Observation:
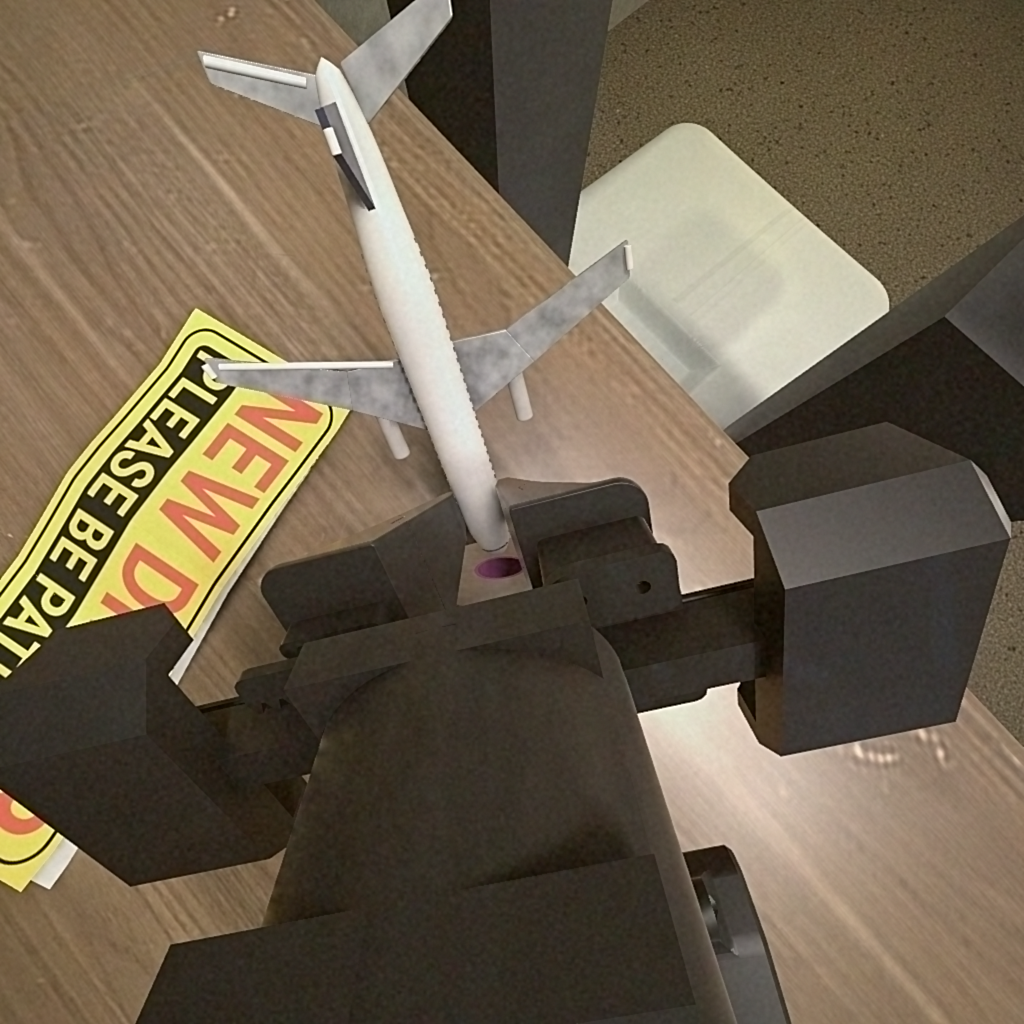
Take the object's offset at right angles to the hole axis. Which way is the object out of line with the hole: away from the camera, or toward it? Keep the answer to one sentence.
It is out of line away from the camera.
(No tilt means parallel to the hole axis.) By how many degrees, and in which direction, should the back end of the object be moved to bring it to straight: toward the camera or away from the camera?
17.6°, away from the camera
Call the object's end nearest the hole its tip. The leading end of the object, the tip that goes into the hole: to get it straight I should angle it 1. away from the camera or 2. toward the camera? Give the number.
2
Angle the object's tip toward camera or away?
toward
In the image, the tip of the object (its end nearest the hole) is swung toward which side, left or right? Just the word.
right
